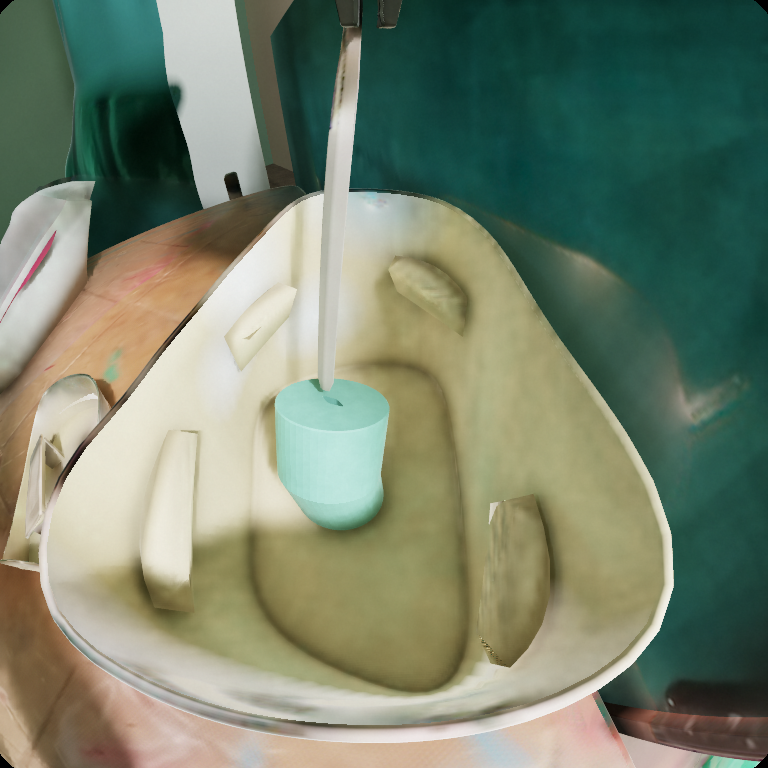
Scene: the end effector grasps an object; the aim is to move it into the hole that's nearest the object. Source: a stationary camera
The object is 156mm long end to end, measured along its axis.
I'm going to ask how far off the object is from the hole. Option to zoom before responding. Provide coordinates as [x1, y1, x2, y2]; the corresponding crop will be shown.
[250, 310, 400, 460]
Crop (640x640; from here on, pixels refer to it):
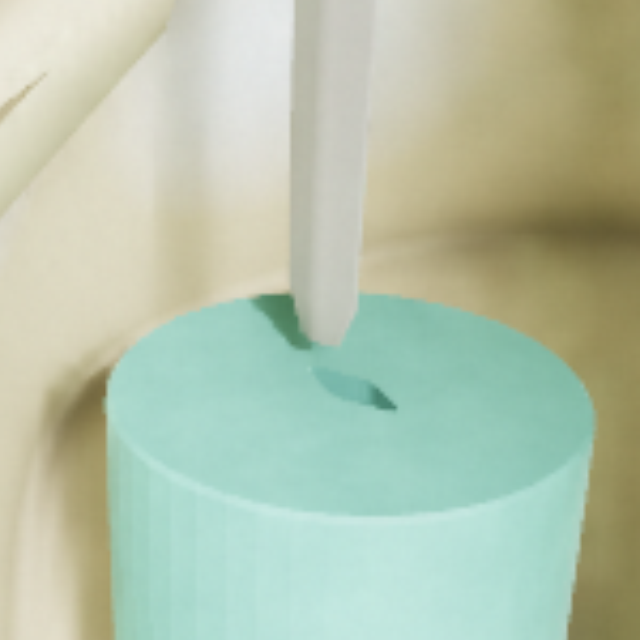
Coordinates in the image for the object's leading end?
[319, 339]
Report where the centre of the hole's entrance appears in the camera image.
[351, 388]
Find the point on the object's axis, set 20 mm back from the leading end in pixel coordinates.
[324, 145]
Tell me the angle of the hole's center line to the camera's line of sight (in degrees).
63 degrees
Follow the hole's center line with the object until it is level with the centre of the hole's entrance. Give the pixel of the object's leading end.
[317, 379]
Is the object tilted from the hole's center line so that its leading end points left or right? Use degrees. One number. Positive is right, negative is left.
+2
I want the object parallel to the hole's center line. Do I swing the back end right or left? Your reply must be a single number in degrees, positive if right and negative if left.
+2
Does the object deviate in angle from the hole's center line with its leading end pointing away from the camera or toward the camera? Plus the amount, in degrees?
Away, 8 degrees
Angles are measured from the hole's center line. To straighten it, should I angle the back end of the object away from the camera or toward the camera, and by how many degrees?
Away from the camera, 8 degrees
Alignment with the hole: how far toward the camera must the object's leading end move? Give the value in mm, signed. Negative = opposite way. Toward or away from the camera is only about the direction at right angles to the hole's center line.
+2
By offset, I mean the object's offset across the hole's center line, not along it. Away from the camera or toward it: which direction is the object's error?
Away from the camera.
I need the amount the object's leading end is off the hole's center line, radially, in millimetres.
4 mm
